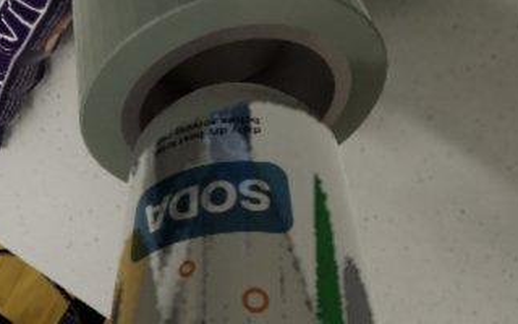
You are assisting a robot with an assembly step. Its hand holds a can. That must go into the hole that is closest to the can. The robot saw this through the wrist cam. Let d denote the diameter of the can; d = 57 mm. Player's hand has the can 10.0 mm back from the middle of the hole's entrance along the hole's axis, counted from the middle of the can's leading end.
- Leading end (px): [234, 140]
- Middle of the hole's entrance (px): [239, 111]

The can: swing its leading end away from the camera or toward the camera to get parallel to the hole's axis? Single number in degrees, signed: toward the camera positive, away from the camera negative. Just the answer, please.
9.3

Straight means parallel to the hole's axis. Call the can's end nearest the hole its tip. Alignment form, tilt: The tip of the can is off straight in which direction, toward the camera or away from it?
The tip is off straight by 9.3° away from the camera.
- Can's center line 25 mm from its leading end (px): [238, 213]
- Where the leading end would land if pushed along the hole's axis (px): [227, 114]
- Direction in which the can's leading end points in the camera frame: [-0.01, -0.64, 0.77]

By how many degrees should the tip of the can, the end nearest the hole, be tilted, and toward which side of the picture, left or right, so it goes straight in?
9.5° to the left

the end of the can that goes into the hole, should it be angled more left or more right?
left
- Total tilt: 13.3°
